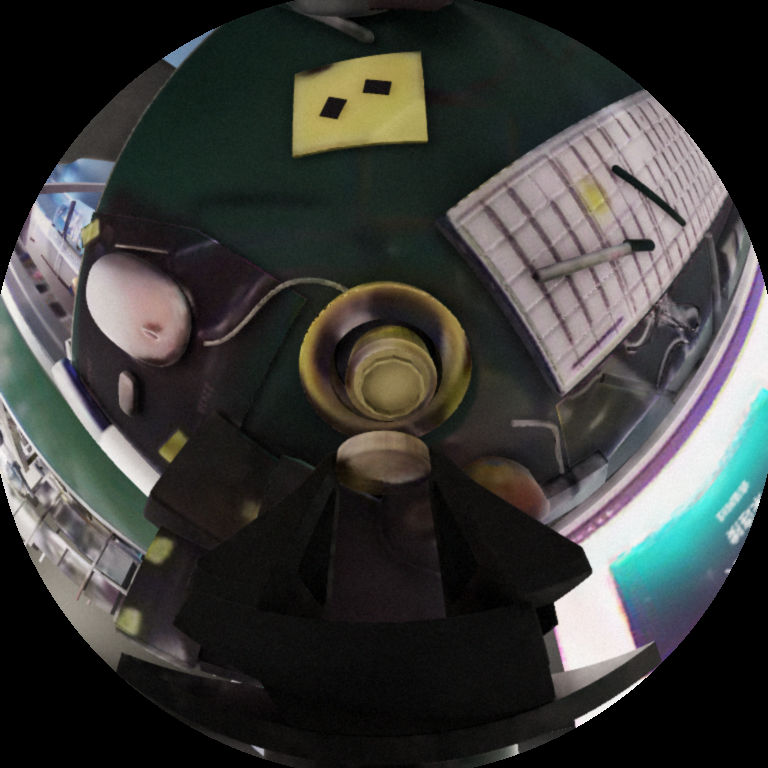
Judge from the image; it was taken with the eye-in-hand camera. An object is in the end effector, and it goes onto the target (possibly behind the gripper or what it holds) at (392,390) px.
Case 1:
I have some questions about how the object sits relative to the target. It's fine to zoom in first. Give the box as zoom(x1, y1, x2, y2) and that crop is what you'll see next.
zoom(250, 300, 480, 530)
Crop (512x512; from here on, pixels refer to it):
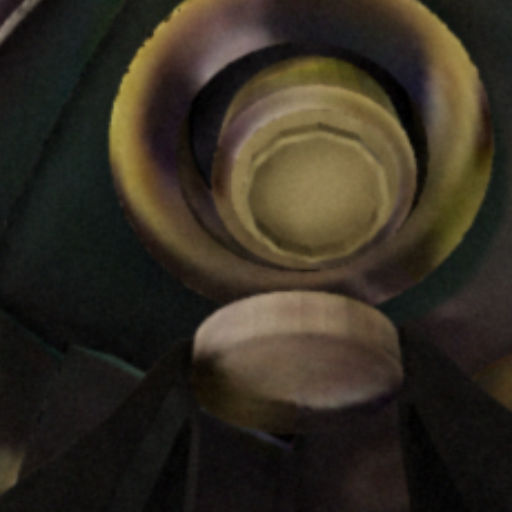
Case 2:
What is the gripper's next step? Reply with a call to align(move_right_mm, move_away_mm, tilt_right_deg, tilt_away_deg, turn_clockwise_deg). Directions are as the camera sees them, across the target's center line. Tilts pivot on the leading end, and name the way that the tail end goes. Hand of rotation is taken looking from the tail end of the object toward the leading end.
align(5.7, -14.5, 0, -15, 0)
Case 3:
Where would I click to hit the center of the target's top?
(316, 200)
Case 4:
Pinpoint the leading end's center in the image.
(296, 353)
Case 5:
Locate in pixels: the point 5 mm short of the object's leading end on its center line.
(296, 375)
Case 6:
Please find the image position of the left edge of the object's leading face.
(194, 355)
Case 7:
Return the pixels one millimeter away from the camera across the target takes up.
3.8
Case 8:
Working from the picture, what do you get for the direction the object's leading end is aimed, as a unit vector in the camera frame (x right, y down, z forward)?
[-0.02, -0.68, 0.74]
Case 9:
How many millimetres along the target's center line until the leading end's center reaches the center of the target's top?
34.8 mm
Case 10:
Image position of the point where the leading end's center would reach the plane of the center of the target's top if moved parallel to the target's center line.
(294, 254)
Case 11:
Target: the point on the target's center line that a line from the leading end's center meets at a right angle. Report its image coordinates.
(323, 293)
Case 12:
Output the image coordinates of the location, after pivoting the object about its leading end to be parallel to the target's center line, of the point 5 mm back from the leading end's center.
(296, 371)
